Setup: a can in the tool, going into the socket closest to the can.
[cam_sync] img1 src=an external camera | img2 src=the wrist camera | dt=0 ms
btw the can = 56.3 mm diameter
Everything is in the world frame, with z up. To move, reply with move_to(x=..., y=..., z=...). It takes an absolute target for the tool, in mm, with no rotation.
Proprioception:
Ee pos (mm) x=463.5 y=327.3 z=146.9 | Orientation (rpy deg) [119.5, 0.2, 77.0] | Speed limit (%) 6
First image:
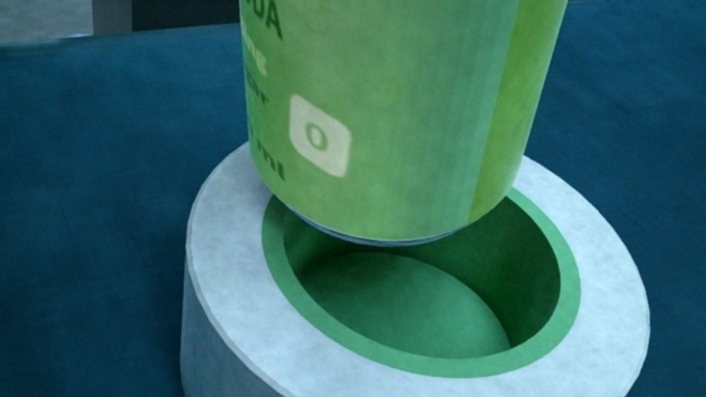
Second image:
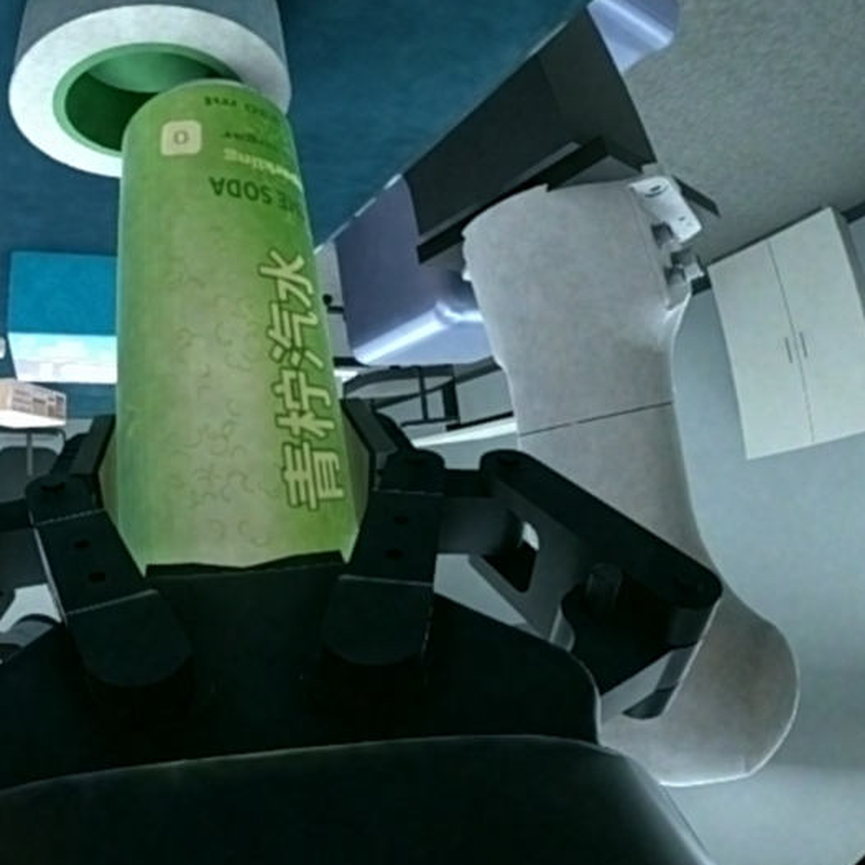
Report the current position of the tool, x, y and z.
x=463.5 y=327.3 z=146.9

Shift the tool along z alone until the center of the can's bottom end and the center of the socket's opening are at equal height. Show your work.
Now at x=463.5 y=327.3 z=146.9
Move by x=0.0 y=0.0 z=-7.2
x: 463.5 + 0.0 = 463.5
y: 327.3 + 0.0 = 327.3
z: 146.9 - 7.2 = 139.7
So: move_to(x=463.5, y=327.3, z=139.7)

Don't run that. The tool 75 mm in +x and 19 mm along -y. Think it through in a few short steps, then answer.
Now at x=463.5 y=327.3 z=146.9
Move by x=75.0 y=-19.0 z=0.0
x: 463.5 + 75.0 = 538.5
y: 327.3 - 19.0 = 308.3
z: 146.9 + 0.0 = 146.9
So: move_to(x=538.5, y=308.3, z=146.9)
